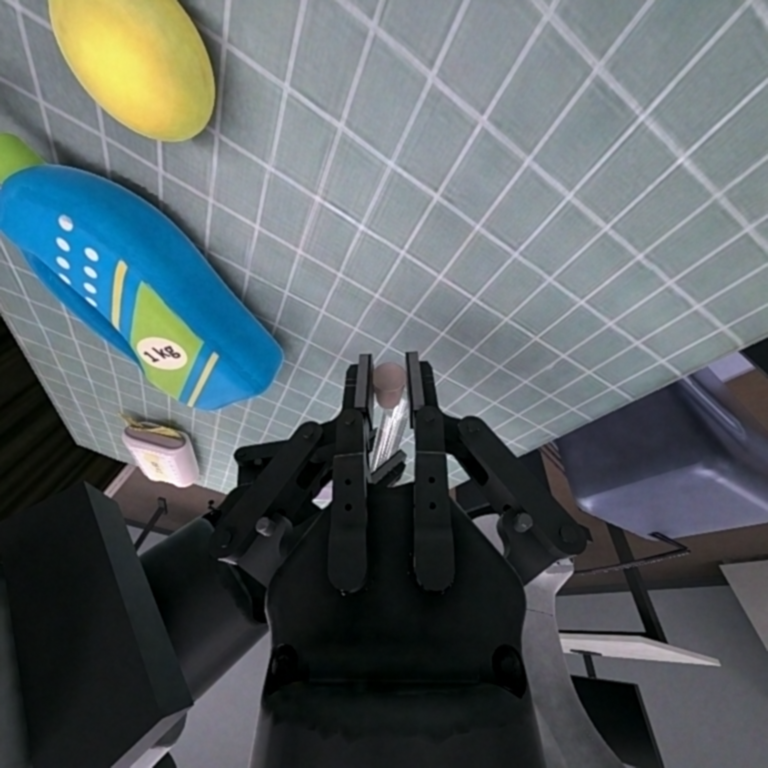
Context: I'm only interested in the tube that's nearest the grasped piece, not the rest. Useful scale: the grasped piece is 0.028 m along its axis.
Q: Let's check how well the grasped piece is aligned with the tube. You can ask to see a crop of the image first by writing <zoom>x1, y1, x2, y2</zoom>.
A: <zoom>350, 350, 450, 450</zoom>
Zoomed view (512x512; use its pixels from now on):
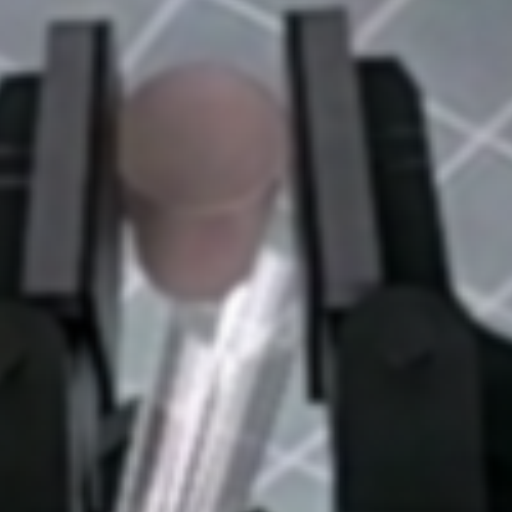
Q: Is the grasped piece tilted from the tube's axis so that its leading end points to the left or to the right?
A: Right
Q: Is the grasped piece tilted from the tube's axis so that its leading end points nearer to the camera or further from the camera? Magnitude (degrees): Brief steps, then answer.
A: Leading end at (197, 250)
20 mm back along its center line: (200, 169)
If it were straight, that would be at (221, 142)
The difference has a component of 28.0 px nearer to the camera
At about 6.32 px/mm, that's 28.0 / 6.32 = 4.4 mm
Its back end leans asin(4.4 / 20) = 13° that way, so its leading end points further from the camera
Answer: Further, 13 degrees
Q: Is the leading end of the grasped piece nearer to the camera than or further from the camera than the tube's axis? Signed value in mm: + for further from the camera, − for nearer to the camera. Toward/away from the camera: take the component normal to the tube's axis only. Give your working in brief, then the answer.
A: Leading end at (197, 250), tube at (239, 294)
Gap along the axis ≈ 5.5 mm
Pushed straight in, it lands at (190, 277)
Its miss has a component of 4.3 px further from the camera
Scale that way ≈ 6.11 px/mm
Offset = 4.3 / 6.11 = 0.7 mm
Answer: 0.7
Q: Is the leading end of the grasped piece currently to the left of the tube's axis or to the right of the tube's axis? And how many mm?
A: Left, 6.6 mm
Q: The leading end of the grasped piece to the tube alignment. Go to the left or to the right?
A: Right
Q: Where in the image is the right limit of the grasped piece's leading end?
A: (257, 263)
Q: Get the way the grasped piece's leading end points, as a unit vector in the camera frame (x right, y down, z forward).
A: [0.00, 0.51, 0.86]
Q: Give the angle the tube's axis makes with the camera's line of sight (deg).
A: 39 degrees
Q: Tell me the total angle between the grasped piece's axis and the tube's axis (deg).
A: 14 degrees
